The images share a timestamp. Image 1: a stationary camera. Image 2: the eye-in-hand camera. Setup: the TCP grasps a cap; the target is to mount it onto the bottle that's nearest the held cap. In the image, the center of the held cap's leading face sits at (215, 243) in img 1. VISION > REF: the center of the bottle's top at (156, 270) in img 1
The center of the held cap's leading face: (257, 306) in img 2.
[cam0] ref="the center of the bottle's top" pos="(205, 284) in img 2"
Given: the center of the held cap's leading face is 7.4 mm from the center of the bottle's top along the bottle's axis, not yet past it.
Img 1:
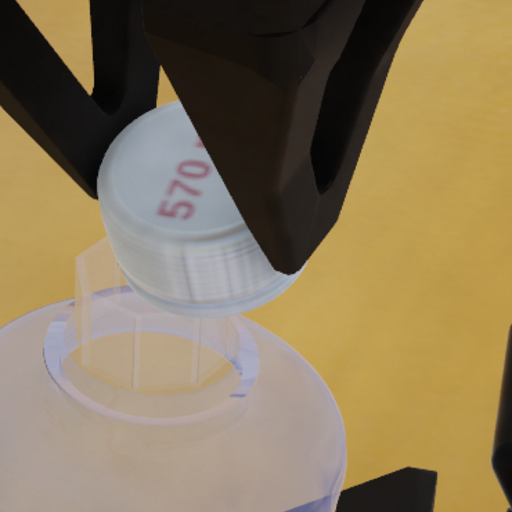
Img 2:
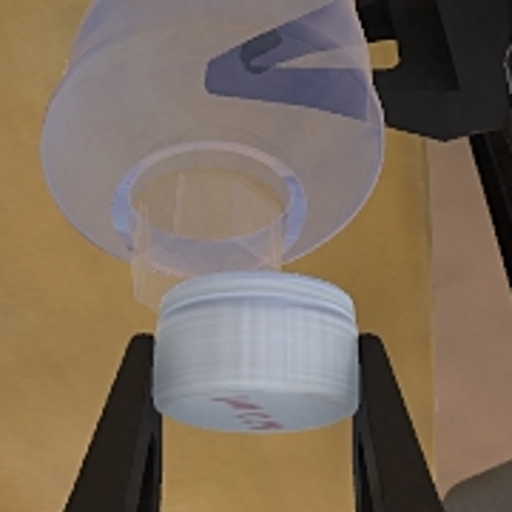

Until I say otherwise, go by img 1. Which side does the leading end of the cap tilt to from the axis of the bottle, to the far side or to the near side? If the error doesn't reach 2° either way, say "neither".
far side
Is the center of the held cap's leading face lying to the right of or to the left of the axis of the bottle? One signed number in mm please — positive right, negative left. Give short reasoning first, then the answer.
Leading end at (215, 243), bottle at (156, 270)
Gap along the axis ≈ 7.4 mm
Pushed straight on, it lands at (213, 280)
Its miss has a component of 56.6 px right
Scale that way ≈ 6.07 px/mm
Offset = 56.6 / 6.07 = 9.3 mm
Answer: 9.3
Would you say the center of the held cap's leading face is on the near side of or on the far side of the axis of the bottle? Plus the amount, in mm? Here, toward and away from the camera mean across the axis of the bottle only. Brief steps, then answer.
Img 1: leading end at (215, 243), bottle at (156, 270)
Img 2: leading end at (257, 306), bottle at (205, 284)
Let g be the gap along the axis, d the offset away from img 1's camera, and s the offset to the right in img 1
s ≈ 9.3 mm
In img 1 it looks 4.8 mm out along the axis: 0.82 g + 0.58 d - 0.01 s = 4.8
In img 2 it looks 3.2 mm out along the axis: 0.77 g - 0.51 d - 0.38 s = 3.2
Solving: g = 7.4 mm, d = -2.0 mm
Answer: near side, 2.0 mm
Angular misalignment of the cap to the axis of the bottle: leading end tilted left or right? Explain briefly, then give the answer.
Leading end at (215, 243)
10 mm back along its center line: (207, 202)
If it were straight, that would be at (219, 191)
The difference has a component of 10.8 px left
At about 6.32 px/mm, that's 10.8 / 6.32 = 1.7 mm
Its back end leans asin(1.7 / 10) = 10° that way, so its leading end points right
Answer: right
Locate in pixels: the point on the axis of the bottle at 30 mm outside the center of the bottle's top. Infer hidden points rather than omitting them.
(163, 113)
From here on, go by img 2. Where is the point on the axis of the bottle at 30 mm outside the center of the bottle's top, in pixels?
(198, 433)
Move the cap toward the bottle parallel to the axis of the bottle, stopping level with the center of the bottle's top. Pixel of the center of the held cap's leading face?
(257, 272)
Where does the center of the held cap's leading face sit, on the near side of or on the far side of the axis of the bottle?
near side
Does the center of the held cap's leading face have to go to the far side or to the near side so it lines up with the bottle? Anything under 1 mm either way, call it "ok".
far side
